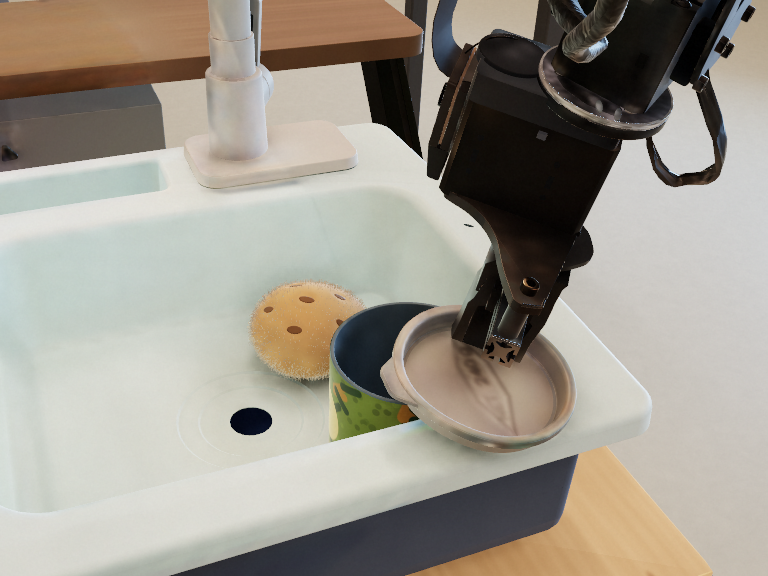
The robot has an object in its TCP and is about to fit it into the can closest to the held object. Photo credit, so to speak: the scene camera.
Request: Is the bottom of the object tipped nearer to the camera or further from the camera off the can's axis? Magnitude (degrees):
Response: 5° further
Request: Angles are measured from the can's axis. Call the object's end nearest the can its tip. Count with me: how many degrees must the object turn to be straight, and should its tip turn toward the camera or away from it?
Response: 5 degrees, toward the camera.
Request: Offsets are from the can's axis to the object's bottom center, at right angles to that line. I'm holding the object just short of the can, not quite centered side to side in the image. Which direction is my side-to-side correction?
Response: Leftward.
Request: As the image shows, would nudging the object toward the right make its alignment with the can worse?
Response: Yes
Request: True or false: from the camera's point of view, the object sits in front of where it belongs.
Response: True
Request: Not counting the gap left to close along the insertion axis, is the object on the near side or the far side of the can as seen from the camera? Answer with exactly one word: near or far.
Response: near
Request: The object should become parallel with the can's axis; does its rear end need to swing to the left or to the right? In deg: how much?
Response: 12° left
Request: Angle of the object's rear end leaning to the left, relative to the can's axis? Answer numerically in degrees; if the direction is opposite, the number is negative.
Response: -12
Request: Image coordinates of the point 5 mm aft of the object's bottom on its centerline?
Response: [482, 376]
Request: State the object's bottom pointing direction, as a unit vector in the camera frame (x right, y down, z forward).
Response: [-0.23, 0.74, 0.64]
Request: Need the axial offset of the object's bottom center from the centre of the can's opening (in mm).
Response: 7.3
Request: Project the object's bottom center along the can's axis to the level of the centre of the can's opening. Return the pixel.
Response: [475, 402]
